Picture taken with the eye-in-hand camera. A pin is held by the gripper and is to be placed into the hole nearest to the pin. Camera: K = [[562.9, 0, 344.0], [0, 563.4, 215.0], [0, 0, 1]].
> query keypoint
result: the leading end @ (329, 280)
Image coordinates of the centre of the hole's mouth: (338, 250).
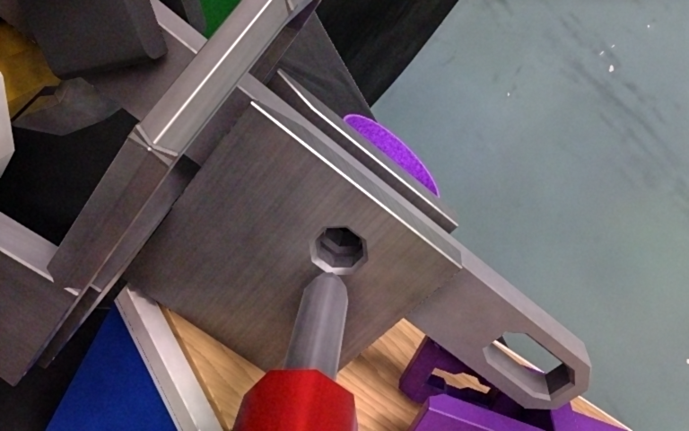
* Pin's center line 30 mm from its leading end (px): (305, 393)
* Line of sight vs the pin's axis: 35°
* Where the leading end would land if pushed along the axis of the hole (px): (330, 276)
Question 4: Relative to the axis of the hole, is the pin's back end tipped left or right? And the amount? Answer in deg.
Right, 2°
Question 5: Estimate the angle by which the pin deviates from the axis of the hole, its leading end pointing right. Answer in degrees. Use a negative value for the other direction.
-2
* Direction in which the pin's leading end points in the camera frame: [0.10, -0.46, 0.88]
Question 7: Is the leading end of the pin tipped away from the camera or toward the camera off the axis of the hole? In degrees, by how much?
Away, 2°
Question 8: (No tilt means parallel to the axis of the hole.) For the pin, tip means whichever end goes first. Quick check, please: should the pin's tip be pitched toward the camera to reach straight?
Yes
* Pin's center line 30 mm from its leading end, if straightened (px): (298, 397)
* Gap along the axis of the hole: 1.3 mm
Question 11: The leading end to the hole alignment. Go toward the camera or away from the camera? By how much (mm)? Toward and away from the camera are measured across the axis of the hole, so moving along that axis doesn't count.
Toward, 6.5 mm
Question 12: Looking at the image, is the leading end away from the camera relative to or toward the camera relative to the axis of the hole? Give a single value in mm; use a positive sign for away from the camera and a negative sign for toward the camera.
6.5
